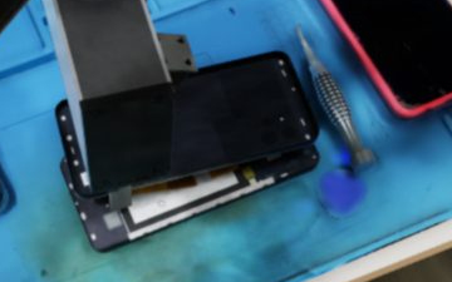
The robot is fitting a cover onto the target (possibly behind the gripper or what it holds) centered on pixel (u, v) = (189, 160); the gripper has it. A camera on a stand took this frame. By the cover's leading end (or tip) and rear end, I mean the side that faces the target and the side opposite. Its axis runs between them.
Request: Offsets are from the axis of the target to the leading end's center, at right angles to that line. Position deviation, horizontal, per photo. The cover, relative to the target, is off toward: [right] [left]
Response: Left

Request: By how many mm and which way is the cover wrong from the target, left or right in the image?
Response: 2 mm left

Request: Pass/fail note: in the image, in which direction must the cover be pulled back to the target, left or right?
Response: Right

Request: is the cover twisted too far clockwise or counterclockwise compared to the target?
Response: clockwise

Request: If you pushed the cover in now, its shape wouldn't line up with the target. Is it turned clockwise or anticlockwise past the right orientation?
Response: It's turned clockwise past it.

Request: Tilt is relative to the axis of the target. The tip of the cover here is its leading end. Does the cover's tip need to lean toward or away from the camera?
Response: It needs to lean away from the camera.

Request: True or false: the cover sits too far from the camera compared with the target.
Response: True
